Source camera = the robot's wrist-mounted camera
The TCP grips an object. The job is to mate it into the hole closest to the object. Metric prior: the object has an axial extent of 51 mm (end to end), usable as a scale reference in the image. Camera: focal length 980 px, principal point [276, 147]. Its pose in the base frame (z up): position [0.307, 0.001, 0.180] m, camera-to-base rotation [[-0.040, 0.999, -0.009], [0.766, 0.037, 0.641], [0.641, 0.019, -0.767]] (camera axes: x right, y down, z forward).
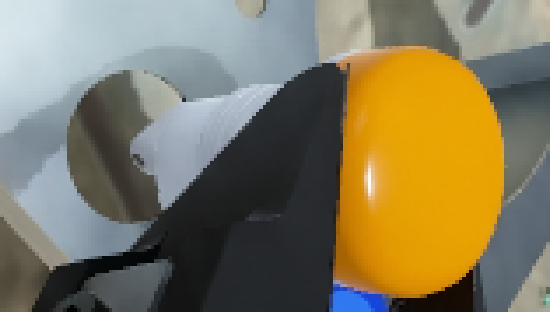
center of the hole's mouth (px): [135, 147]
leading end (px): [171, 161]
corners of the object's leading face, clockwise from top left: [119, 145], [175, 99], [219, 177], [166, 224]
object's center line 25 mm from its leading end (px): [287, 166]
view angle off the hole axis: 32 degrees
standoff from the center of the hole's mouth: 0 mm
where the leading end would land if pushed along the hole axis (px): [169, 161]
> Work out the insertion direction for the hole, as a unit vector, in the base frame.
[0.00, 0.00, -1.00]
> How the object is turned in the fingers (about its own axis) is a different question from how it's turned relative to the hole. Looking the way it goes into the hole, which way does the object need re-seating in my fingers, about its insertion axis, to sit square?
Counterclockwise
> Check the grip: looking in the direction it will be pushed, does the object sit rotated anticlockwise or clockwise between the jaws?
It sits rotated clockwise between the jaws.
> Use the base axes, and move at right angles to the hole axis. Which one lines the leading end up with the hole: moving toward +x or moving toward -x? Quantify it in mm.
2 mm -x
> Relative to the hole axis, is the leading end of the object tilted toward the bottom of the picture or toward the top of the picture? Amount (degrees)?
0 degrees
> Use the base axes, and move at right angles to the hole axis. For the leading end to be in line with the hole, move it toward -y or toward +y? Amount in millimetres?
6 mm -y
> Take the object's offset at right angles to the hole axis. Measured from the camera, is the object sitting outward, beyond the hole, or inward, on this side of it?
Outward
